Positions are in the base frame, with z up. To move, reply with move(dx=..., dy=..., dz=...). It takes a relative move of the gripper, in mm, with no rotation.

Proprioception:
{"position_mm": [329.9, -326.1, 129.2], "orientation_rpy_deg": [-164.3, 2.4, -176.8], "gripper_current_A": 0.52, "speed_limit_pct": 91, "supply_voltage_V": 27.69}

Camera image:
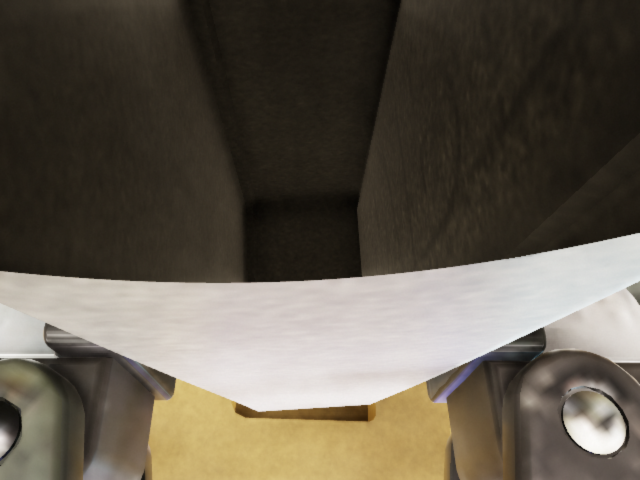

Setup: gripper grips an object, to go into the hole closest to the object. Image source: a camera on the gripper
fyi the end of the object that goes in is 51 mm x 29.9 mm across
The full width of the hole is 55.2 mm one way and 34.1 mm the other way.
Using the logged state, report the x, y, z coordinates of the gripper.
[329.9, -326.1, 129.2]
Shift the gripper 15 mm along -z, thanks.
move(dx=0.0, dy=0.0, dz=-15.0)
